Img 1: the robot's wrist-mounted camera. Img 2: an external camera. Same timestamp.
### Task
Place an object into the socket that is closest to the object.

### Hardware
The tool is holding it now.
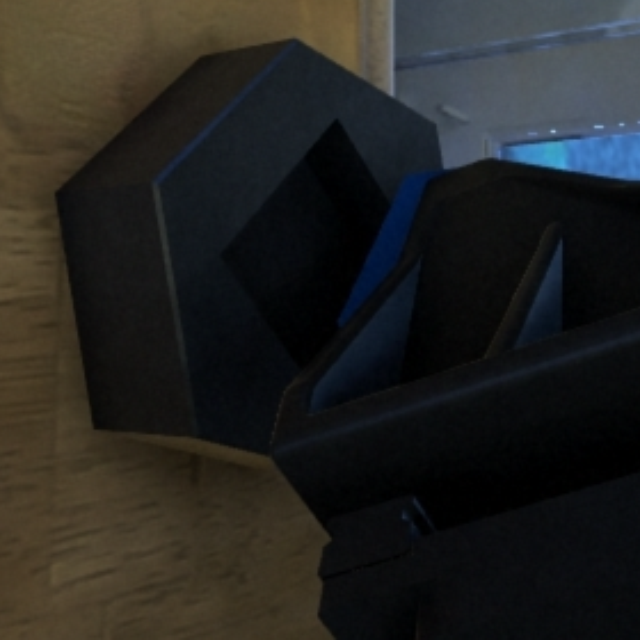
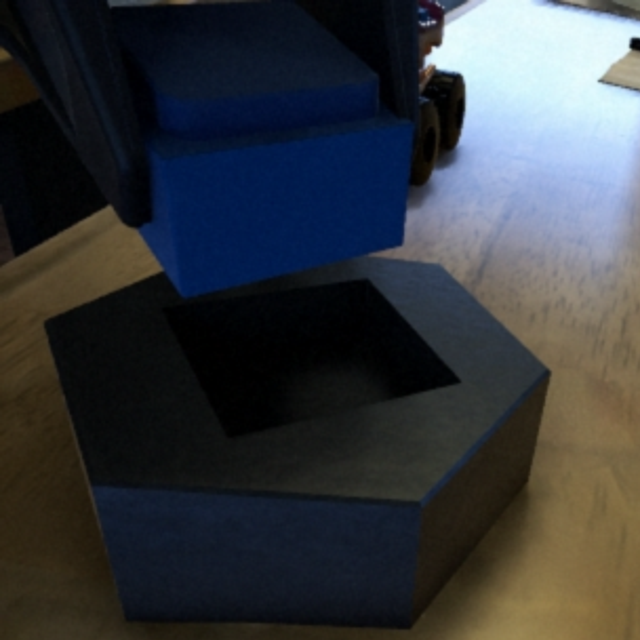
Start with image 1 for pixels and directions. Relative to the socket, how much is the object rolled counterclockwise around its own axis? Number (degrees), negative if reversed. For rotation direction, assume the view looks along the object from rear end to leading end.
5
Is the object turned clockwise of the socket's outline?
No.
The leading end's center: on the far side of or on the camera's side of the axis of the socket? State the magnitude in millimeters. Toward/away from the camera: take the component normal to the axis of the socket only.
camera's side, 1.1 mm
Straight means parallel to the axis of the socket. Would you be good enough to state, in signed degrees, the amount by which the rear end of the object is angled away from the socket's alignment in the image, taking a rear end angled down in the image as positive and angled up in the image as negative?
-4°
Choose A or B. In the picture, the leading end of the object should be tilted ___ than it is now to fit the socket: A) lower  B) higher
B
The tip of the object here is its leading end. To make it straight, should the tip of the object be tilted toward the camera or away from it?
The tip should be tilted 8° away from the camera.
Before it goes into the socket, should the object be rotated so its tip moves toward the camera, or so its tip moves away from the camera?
It should be rotated so its tip moves away from the camera.
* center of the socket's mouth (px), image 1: (333, 260)
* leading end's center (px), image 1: (417, 310)
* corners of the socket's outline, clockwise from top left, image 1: (337, 117), (427, 265), (328, 409), (218, 253)
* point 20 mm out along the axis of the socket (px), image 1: (418, 256)
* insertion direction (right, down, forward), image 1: [-0.81, 0.11, 0.57]
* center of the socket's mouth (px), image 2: (309, 344)
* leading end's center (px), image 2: (252, 210)
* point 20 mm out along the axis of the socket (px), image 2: (307, 230)
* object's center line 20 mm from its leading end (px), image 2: (242, 75)
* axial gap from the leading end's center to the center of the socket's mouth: 20.8 mm
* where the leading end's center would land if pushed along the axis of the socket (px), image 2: (260, 329)
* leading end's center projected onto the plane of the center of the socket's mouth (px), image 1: (328, 310)
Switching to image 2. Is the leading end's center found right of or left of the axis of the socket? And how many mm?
left, 7.5 mm
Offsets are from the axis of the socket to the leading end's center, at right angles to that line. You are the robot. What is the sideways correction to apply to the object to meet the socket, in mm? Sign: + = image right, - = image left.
+7.5 mm
